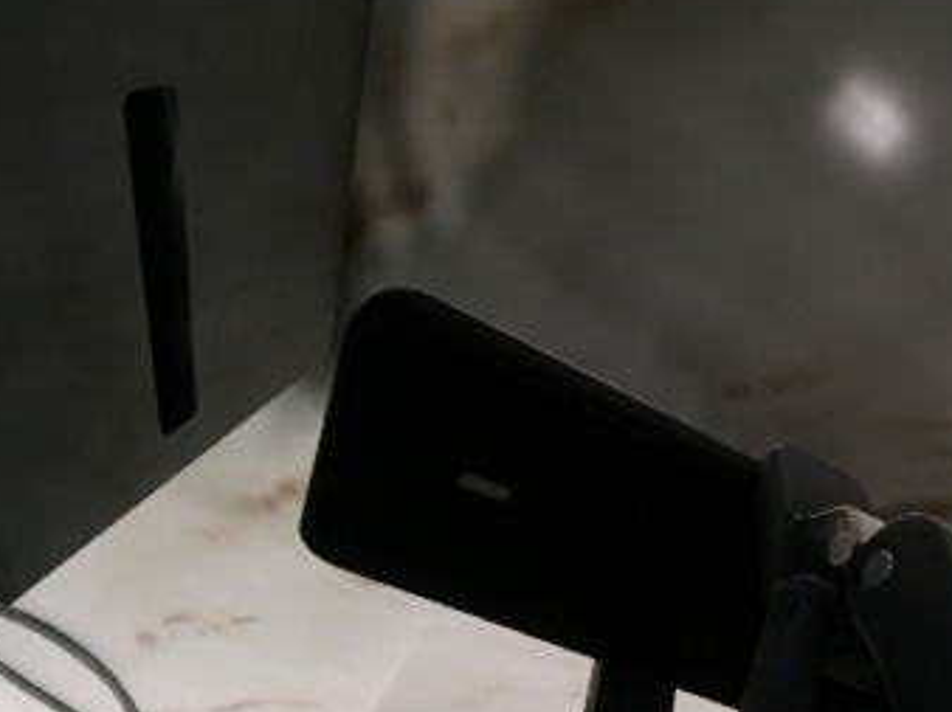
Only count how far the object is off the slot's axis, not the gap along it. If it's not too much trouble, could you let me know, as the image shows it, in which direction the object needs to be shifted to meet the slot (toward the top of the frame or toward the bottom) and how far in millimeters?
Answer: Toward the top of the frame, 10.1 mm

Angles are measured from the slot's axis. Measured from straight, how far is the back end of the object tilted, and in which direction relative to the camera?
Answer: 7°, away from the camera

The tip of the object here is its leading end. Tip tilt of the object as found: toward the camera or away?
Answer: As found, the tip is tilted 7° toward the camera.

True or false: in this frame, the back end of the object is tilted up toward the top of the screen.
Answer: True

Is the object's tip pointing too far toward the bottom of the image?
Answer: Yes
